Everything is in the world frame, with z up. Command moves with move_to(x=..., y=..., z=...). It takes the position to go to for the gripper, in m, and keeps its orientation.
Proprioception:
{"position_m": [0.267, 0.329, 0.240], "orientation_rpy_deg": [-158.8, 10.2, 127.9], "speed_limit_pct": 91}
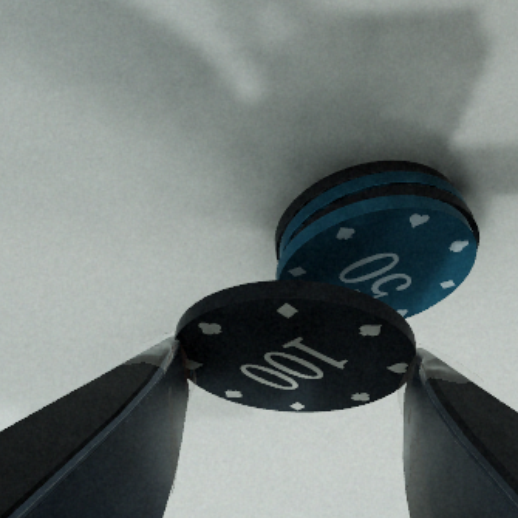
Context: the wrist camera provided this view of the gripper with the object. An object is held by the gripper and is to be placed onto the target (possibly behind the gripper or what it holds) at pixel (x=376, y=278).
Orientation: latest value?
[-158.8, 10.2, 127.9]
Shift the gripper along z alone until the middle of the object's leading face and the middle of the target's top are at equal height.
move_to(x=0.267, y=0.329, z=0.223)
